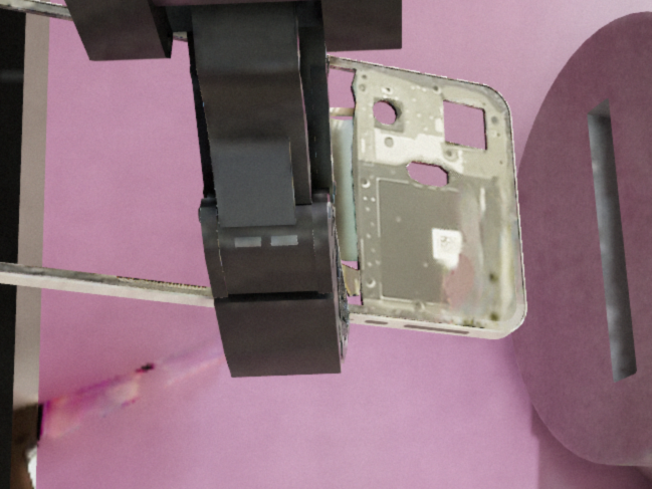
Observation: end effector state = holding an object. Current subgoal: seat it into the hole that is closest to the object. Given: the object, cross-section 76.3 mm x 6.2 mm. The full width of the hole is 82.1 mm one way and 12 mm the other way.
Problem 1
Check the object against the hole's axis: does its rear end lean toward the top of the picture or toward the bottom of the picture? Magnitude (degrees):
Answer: 2 deg up

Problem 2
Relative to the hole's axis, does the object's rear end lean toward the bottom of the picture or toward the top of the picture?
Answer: up

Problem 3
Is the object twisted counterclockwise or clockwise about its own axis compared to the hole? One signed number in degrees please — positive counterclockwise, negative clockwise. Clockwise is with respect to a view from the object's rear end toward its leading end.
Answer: +4

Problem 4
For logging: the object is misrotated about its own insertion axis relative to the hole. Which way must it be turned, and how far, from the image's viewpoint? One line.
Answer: clockwise 4 degrees

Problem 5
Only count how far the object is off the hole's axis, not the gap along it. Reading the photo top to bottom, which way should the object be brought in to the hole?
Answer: Toward the bottom

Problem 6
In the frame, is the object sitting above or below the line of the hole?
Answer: Above

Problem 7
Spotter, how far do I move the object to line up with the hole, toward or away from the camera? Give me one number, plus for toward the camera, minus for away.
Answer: +8 mm

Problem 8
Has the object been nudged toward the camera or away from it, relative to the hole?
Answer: Away from it

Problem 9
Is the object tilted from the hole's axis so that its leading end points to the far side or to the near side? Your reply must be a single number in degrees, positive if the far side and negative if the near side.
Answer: -1

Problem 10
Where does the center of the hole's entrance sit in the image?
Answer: (610, 237)

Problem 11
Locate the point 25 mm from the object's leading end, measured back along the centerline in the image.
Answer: (434, 199)

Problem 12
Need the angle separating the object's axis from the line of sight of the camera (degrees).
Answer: 63

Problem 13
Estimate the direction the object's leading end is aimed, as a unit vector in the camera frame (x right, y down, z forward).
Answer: [0.92, 0.12, 0.38]

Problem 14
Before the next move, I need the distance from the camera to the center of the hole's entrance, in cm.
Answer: 42.6 cm

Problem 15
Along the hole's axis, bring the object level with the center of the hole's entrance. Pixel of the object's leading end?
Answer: (597, 221)

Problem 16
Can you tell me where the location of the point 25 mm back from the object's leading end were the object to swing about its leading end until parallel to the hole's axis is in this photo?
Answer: (434, 203)
